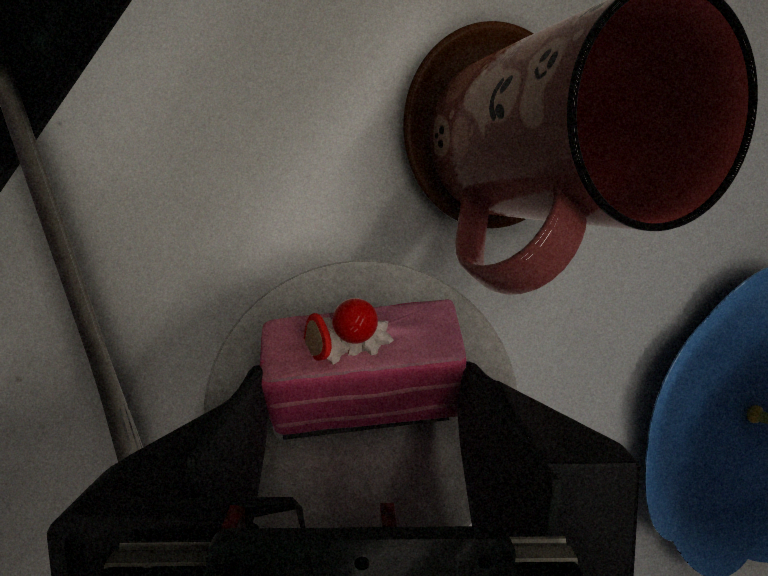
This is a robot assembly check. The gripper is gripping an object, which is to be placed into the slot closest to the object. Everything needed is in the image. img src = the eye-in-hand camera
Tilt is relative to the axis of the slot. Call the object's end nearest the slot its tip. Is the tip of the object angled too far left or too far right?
Too far right

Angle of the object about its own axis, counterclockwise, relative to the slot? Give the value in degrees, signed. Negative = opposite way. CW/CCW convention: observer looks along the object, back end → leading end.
-2

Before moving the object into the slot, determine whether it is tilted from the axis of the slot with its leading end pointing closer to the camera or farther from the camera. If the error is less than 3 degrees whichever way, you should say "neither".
Closer

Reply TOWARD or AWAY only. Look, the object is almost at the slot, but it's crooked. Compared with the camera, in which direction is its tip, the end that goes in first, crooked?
TOWARD

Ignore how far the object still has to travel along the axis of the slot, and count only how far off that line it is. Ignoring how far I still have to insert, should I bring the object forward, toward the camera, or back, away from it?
I should bring it back.

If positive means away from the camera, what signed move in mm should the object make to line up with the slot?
+2.2 mm

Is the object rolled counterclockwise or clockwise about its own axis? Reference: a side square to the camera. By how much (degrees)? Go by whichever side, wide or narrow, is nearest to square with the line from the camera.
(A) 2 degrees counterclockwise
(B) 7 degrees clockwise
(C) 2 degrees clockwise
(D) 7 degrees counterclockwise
C
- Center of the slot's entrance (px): (362, 390)
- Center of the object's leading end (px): (364, 392)
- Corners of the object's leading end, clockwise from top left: (275, 373), (448, 352), (463, 416), (273, 441)
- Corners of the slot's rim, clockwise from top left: (268, 366), (443, 342), (461, 418), (272, 446)
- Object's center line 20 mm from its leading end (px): (360, 363)
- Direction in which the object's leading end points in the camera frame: [0.04, 0.65, 0.76]
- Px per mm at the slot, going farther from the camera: 2.5
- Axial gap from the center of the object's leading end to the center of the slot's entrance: 4.1 mm
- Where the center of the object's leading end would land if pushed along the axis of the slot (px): (364, 396)
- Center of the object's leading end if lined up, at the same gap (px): (362, 387)
